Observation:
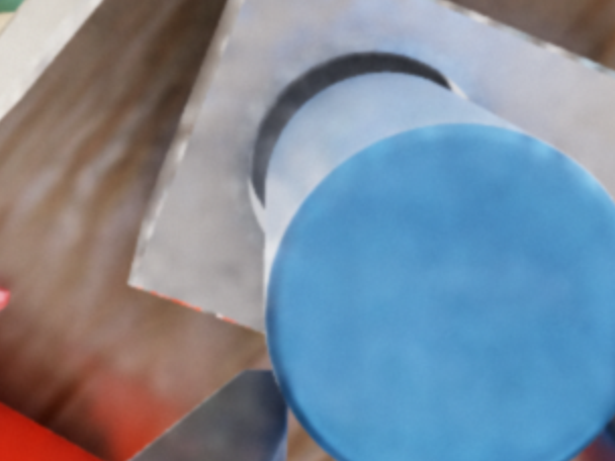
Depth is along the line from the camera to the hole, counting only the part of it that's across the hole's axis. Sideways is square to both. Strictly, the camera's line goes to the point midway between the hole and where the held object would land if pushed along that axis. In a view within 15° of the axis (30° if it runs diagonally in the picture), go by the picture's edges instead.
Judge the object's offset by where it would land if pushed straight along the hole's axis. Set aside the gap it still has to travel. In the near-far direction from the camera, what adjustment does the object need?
Move it nearer the camera.

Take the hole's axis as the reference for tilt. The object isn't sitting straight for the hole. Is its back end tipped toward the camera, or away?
Toward

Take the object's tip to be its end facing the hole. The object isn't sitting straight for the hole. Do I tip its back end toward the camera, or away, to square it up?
Away
